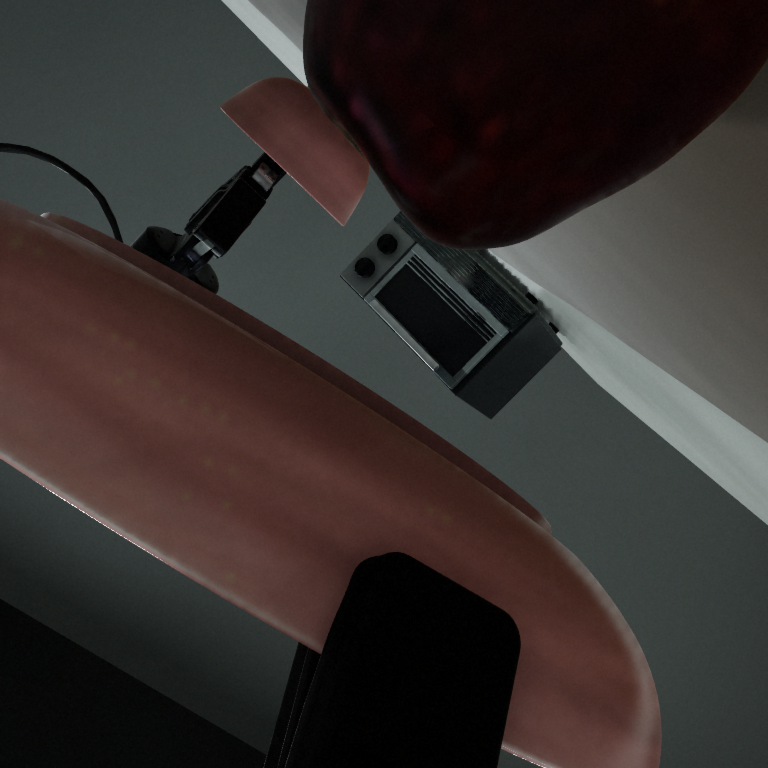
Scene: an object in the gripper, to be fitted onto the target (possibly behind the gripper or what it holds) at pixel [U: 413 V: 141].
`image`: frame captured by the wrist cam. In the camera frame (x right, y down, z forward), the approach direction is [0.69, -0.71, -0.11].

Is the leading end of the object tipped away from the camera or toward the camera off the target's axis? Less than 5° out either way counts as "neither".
away
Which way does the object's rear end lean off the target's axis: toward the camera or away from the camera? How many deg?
toward, 15°
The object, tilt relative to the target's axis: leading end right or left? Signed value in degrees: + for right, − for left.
-11
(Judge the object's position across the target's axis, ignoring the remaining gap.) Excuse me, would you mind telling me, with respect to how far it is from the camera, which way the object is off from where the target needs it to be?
Too far from the camera
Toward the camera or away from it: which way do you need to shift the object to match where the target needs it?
Toward
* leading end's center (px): (300, 381)
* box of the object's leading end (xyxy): [43, 209, 553, 530]
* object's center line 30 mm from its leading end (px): (225, 501)
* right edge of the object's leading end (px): (532, 527)
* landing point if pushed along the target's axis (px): (467, 207)
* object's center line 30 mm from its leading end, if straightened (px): (207, 479)
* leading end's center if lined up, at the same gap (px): (229, 337)
